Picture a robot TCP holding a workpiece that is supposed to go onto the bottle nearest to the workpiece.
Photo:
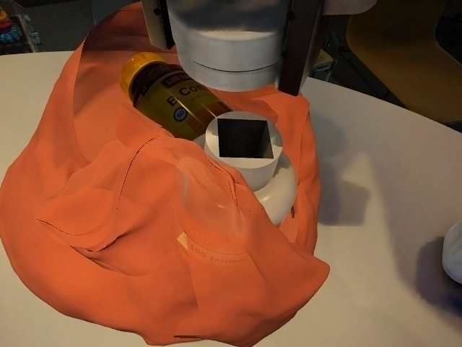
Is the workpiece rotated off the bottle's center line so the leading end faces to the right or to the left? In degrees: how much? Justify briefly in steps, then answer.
Leading end at [236, 49]
10 mm back along its center line: [236, 21]
If it were straight, that would be at [240, 19]
The difference has a component of 3.7 px to the left
At about 3.3 px/mm, that's 3.7 / 3.3 = 1.1 mm
Its back end leans asin(1.1 / 10) = 6° that way, so its leading end points to the right
Answer: 6° right

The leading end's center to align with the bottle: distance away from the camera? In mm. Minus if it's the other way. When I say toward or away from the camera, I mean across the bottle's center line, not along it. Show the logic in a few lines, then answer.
Leading end at [236, 49], bottle at [244, 137]
Gap along the axis ≈ 33.9 mm
Pushed straight on, it lands at [224, 123]
Its miss has a component of 10.0 px further from the camera
Scale that way ≈ 1.76 px/mm
Offset = 10.0 / 1.76 = 5.7 mm
Answer: -5.7

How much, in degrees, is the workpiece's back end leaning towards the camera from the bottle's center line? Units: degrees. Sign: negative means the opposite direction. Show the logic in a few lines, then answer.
Leading end at [236, 49]
10 mm back along its center line: [236, 21]
If it were straight, that would be at [240, 19]
The difference has a component of 2.2 px nearer to the camera
At about 1.68 px/mm, that's 2.2 / 1.68 = 1.3 mm
Its back end leans asin(1.3 / 10) = 7° that way, so its leading end points further from the camera
Answer: +7

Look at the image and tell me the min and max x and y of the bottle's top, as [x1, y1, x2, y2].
[205, 110, 282, 168]

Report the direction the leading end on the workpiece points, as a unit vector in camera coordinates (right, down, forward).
[0.01, 0.52, 0.86]
